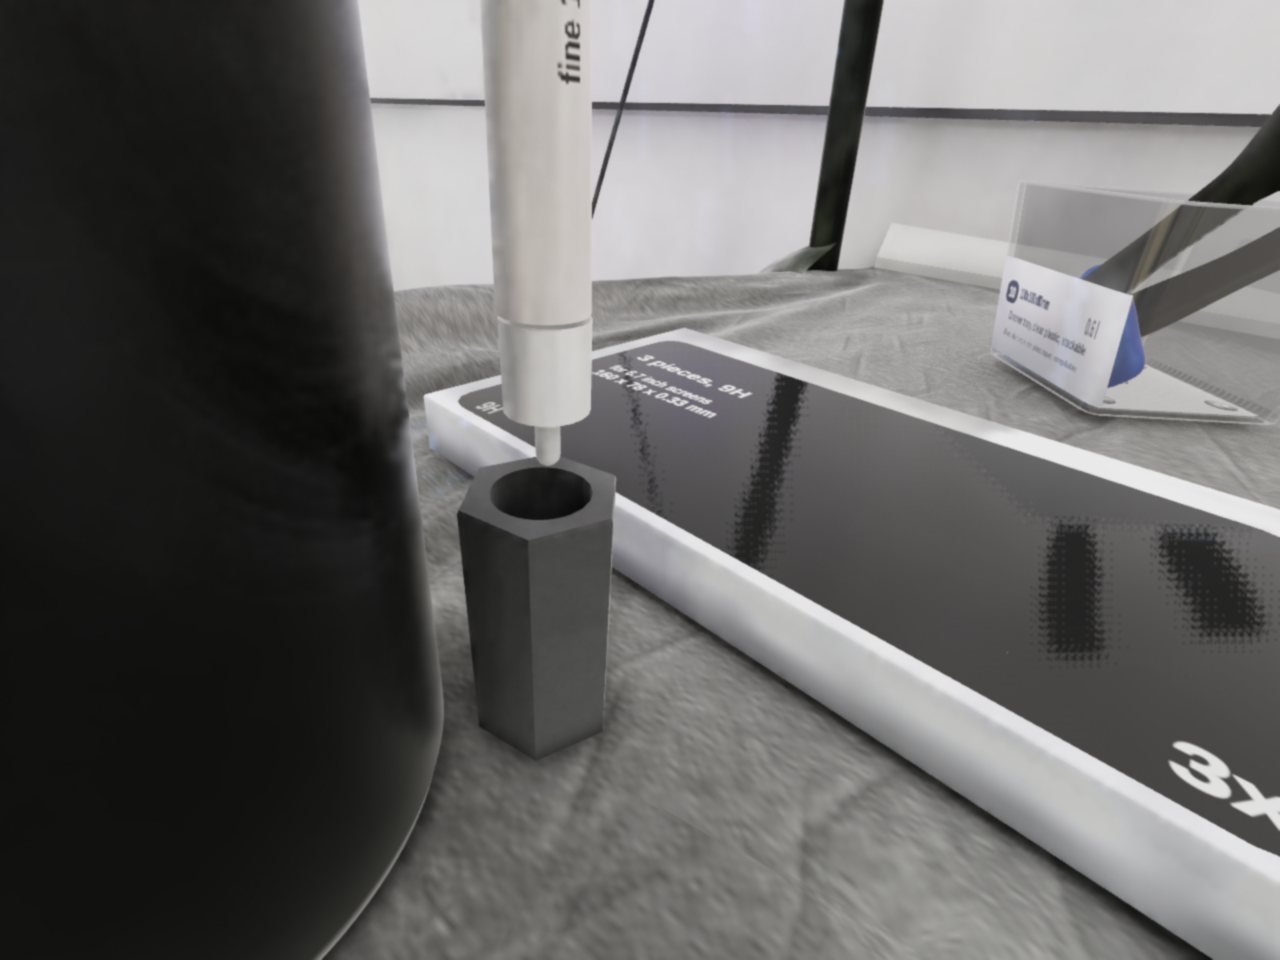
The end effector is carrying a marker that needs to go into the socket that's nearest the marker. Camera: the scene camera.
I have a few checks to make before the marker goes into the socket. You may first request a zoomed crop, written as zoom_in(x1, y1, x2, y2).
zoom_in(290, 120, 780, 610)
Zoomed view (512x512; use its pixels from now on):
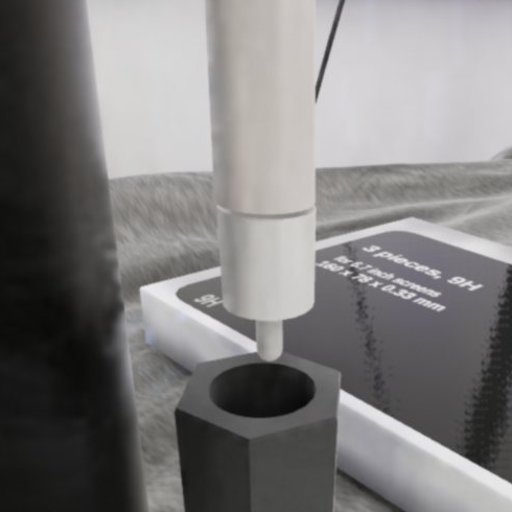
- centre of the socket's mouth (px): [262, 388]
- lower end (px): [269, 359]
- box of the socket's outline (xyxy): [208, 362, 315, 417]
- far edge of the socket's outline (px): [262, 362]
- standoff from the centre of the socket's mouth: 3.0 mm
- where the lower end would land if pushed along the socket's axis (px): [270, 378]
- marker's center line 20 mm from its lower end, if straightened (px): [268, 215]
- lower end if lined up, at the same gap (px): [262, 369]
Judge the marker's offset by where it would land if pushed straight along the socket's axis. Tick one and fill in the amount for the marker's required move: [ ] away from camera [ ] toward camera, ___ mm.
Toward camera, 2.6 mm
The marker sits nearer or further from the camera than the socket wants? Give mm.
Further, 2.6 mm.
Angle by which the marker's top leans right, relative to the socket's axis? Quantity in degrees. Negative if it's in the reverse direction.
0
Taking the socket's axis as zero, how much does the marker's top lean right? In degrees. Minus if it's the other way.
0
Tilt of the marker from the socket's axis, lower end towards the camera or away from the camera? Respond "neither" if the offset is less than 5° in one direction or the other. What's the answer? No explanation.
neither
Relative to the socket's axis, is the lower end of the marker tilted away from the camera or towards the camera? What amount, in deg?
0°
